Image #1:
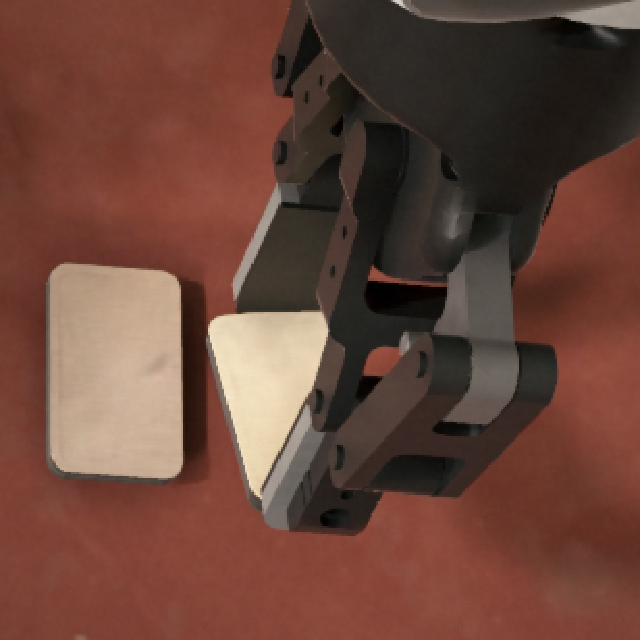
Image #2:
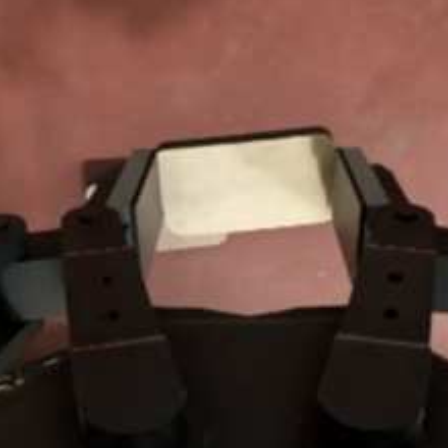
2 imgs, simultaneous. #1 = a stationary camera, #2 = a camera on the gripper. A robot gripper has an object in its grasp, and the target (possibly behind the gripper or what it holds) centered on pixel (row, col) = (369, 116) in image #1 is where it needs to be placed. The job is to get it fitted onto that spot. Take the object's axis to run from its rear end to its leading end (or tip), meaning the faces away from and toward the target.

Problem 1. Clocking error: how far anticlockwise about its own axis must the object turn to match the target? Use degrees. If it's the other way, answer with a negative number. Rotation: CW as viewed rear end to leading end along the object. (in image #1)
-9
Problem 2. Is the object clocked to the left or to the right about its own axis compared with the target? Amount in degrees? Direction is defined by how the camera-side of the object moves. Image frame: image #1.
Right, 9°
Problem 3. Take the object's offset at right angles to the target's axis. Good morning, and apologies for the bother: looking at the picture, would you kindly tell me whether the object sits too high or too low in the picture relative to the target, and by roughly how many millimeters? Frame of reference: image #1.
Too low, by 19.9 mm
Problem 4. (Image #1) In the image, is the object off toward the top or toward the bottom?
Bottom
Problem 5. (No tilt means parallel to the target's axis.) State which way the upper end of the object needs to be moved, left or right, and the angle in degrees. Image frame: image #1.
Right, 7 degrees
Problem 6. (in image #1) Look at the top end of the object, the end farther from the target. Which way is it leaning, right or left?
Left
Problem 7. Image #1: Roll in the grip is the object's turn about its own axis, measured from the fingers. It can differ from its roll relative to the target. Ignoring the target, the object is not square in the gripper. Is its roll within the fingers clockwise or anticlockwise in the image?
Anticlockwise
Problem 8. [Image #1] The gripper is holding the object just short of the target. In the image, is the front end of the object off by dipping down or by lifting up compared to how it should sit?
down
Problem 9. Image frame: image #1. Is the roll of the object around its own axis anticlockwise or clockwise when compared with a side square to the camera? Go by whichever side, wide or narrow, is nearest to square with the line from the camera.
Anticlockwise
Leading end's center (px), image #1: (294, 414)
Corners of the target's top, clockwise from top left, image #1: (49, 259), (181, 271), (184, 480), (49, 471)
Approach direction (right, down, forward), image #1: [-0.27, 0.38, 0.88]
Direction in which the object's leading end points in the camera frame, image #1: [-0.14, 0.62, 0.77]
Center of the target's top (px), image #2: (159, 216)
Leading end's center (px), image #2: (247, 178)
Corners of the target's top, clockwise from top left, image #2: (84, 184), (228, 171), (227, 243), (92, 257)
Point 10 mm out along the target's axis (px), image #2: (163, 231)
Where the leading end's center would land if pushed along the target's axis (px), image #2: (219, 131)
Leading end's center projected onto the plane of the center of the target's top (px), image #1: (253, 471)
